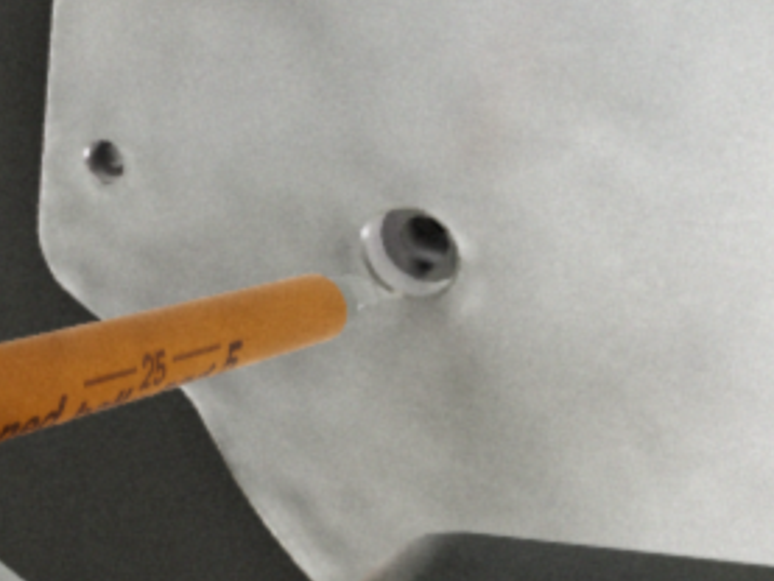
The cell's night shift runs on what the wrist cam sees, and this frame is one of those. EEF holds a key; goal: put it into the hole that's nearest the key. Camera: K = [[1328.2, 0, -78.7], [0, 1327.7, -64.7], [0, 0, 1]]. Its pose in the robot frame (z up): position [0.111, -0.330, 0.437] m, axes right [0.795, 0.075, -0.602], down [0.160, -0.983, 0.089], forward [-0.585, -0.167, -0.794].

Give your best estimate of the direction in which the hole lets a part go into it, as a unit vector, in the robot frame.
[0.00, 0.00, -1.00]
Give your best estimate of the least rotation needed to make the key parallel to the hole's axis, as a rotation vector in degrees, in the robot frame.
[8, 8, 0]
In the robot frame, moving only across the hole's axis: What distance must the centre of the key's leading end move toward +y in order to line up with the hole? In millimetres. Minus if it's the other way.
-0.2
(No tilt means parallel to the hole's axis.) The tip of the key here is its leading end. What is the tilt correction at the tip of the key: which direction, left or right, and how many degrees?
Left, 8°
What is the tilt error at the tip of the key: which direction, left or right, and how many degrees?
Right, 8°
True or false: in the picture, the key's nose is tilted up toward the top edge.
False
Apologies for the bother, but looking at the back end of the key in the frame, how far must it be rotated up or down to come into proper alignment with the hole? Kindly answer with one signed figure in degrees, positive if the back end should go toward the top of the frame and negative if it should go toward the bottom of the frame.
-9°
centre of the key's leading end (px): [361, 295]
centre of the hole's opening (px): [409, 253]
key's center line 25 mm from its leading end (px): [256, 323]
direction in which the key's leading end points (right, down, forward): [0.69, 0.07, 0.72]
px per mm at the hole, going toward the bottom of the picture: 7.2
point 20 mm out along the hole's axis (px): [358, 298]
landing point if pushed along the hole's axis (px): [409, 251]
